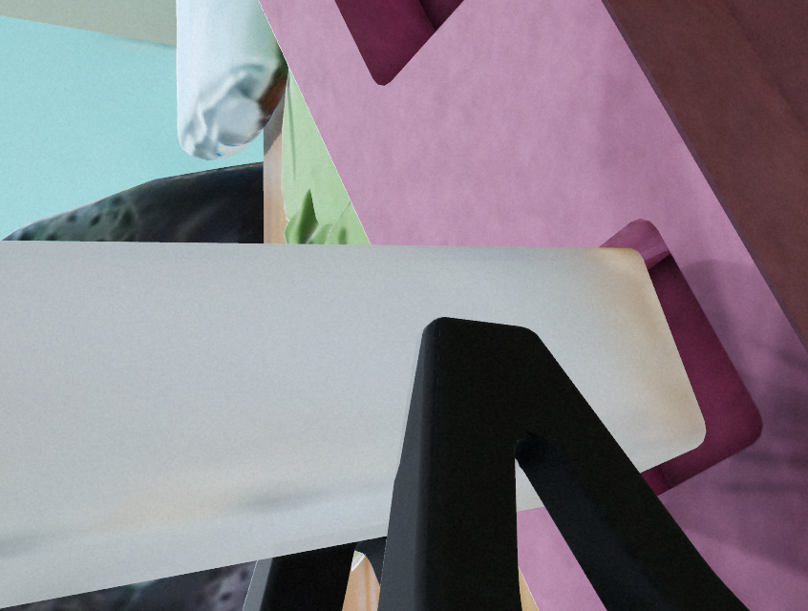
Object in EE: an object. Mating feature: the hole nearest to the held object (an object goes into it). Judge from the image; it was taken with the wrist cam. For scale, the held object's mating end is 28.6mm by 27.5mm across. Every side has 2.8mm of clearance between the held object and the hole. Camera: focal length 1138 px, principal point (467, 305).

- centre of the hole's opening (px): (618, 375)
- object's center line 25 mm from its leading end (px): (460, 387)
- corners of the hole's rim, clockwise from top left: (494, 329), (644, 204), (770, 432), (595, 536)
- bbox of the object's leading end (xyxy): [512, 236, 715, 509]
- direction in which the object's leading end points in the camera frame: [0.77, -0.01, 0.64]
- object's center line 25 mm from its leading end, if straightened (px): (475, 401)
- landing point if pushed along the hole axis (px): (620, 374)

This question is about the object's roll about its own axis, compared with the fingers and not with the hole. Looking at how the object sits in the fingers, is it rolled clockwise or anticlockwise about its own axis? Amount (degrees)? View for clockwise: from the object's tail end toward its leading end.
clockwise, 1 degree

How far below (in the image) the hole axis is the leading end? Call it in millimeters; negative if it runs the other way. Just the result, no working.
0

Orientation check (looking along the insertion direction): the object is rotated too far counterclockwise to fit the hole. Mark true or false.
False

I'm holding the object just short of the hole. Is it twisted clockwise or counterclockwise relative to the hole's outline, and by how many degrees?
Clockwise, 5 degrees.

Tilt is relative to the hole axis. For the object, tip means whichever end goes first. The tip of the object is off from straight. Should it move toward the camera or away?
away

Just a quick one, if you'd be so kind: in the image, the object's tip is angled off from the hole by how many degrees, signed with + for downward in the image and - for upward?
+5°

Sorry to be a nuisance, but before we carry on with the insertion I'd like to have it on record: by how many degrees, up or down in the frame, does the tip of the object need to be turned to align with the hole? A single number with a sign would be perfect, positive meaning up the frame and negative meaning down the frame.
+5°
